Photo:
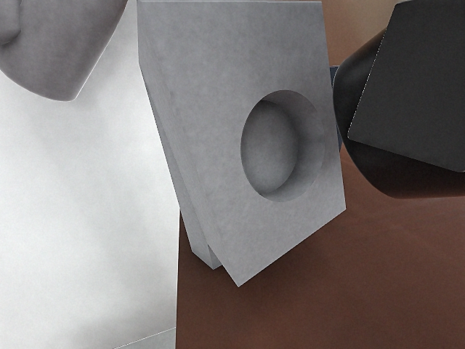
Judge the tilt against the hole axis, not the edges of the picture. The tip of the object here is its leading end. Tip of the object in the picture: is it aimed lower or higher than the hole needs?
lower

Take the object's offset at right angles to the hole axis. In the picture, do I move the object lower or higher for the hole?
Move it lower in the picture.

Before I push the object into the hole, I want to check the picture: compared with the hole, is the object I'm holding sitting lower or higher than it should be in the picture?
higher

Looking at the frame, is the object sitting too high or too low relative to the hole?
Too high

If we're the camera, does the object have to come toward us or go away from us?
toward us
